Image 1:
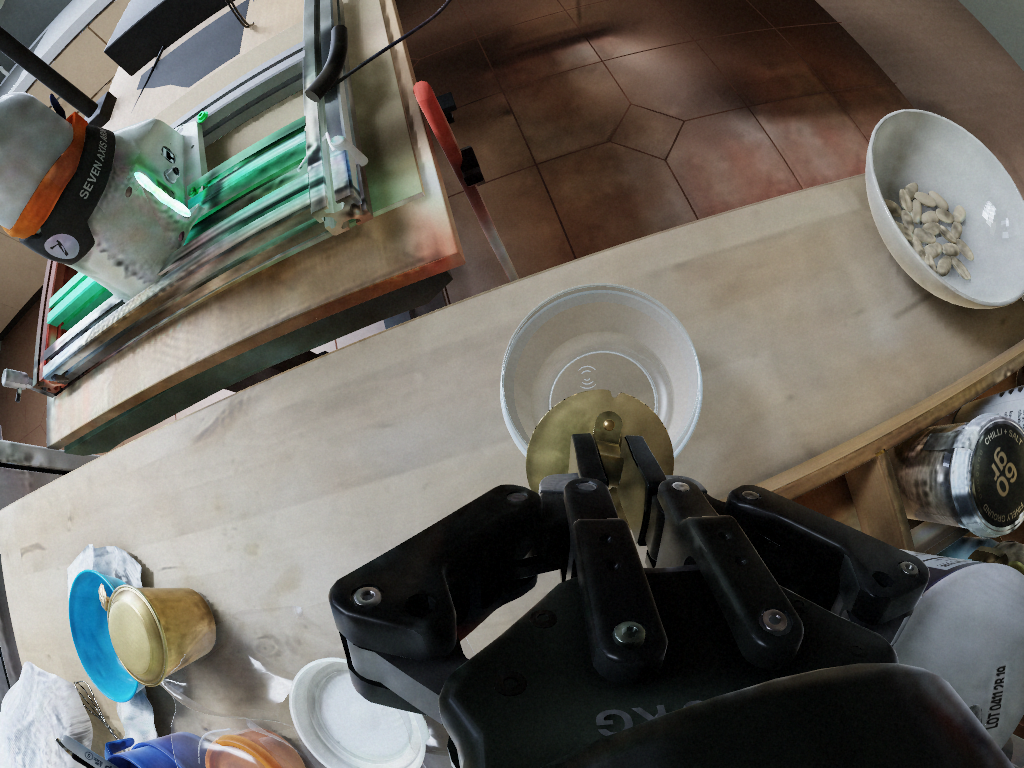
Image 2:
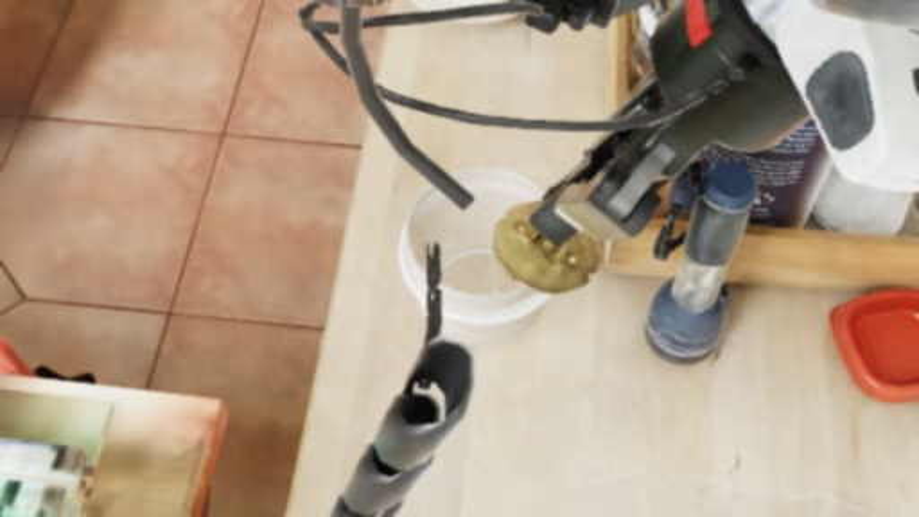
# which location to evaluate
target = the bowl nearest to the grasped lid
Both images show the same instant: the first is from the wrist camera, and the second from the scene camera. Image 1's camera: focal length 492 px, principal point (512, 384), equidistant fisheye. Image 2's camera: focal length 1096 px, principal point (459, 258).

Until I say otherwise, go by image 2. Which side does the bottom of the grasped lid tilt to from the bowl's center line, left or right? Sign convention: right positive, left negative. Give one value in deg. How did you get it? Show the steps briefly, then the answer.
Bottom at (546, 247)
10 mm back along its center line: (551, 236)
If it were straight, that would be at (547, 236)
The difference has a component of 3.2 px right
At about 1.89 px/mm, that's 3.2 / 1.89 = 1.7 mm
Its back end leans asin(1.7 / 10) = 10° that way, so its bottom points left
Answer: -10

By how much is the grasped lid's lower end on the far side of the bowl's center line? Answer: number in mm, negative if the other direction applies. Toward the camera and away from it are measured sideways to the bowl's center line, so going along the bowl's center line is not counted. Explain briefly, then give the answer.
Image 2: bottom at (546, 247), bowl at (483, 230)
Image 1: bottom at (600, 463), bowl at (599, 376)
Let g be the gap along the axis, d the offset away from image 2's camera, and s the offset to the right in image 2
s ≈ 34.7 mm
In image 2 it looks -8.4 mm out along the axis: 0.57 g + 0.82 d - 0.04 s = -8.4
In image 1 it looks -3.3 mm across the axis (right is positive): 0.97 d + 0.25 s = -3.3
Solving: g = 5.5 mm, d = -12.3 mm
Answer: -12.3

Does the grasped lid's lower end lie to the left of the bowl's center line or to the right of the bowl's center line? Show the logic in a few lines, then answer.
Bottom at (546, 247), bowl at (483, 230)
Gap along the axis ≈ 5.8 mm
Pushed straight in, it lands at (546, 253)
Its miss has a component of 63.6 px right
Scale that way ≈ 1.83 px/mm
Offset = 63.6 / 1.83 = 34.8 mm
Answer: Right
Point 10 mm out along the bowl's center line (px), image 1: (599, 371)
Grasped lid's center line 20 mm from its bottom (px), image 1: (603, 469)
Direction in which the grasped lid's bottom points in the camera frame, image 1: [0.11, 0.06, 0.99]
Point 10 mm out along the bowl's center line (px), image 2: (484, 219)
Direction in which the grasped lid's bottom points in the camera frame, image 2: [-0.16, 0.55, 0.82]
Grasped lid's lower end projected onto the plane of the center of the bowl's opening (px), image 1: (600, 464)
